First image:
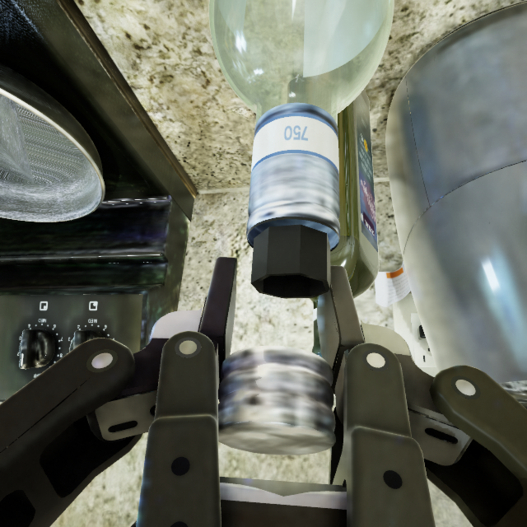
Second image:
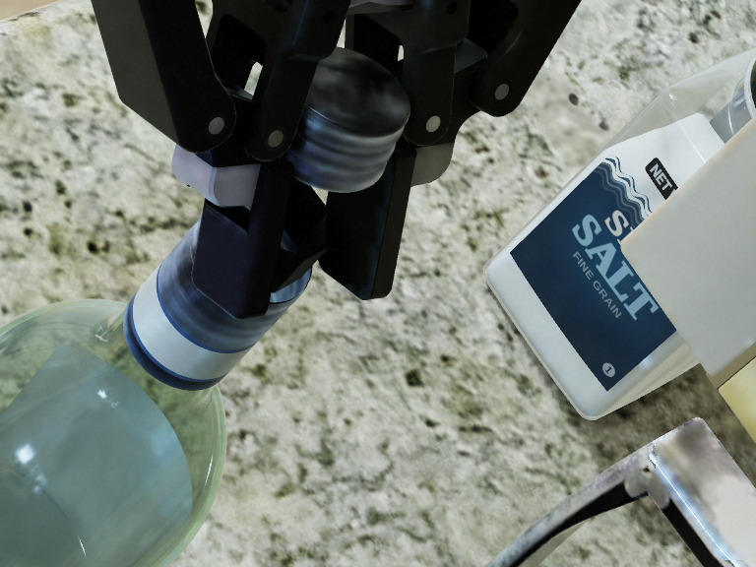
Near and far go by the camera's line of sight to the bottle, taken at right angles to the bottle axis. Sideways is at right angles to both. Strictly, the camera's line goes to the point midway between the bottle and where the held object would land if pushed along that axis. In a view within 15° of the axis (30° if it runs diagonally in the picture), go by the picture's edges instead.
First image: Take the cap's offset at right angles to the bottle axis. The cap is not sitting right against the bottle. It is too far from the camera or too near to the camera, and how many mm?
Too near to the camera, by 3 mm.

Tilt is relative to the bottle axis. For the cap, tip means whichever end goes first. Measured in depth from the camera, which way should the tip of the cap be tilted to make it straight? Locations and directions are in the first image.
Toward the camera

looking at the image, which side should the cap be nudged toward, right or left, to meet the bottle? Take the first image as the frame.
right

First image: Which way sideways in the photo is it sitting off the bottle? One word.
left

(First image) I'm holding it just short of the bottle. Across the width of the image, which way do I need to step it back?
To the right.
